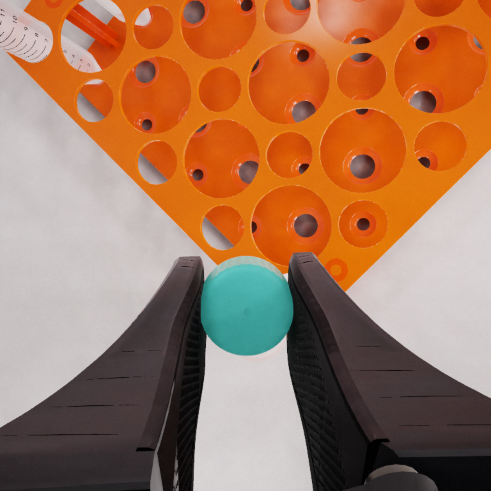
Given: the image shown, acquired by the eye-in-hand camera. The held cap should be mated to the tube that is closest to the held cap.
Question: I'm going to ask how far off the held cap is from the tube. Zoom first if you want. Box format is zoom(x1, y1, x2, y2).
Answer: zoom(130, 200, 360, 430)
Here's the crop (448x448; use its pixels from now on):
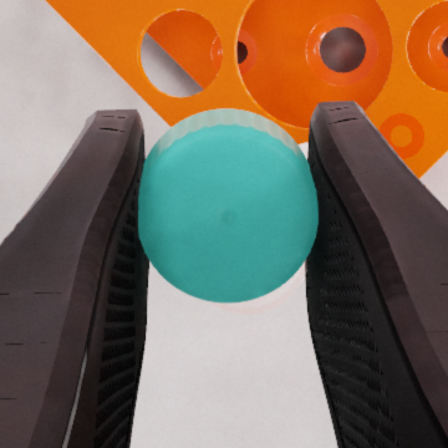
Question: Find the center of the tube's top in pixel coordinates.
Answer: (243, 248)
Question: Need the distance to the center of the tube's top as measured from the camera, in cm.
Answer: 12.5 cm
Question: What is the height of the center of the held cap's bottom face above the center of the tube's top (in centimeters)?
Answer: 0.6 cm
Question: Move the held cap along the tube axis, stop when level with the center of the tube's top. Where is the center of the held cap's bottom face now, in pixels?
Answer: (237, 188)
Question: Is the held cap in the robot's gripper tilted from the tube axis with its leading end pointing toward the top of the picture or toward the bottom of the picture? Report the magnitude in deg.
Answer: up, 4°
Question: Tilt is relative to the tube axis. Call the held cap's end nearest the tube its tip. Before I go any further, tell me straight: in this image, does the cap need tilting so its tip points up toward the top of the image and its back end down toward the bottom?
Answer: No
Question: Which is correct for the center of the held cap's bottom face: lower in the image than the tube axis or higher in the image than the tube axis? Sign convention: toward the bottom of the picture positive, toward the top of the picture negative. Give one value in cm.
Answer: -0.8
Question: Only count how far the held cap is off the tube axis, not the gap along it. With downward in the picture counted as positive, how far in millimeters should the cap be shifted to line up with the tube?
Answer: +8 mm
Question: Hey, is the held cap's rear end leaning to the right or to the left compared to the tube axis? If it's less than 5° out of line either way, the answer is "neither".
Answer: right
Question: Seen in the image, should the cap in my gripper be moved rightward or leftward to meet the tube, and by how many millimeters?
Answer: Rightward, 1 mm
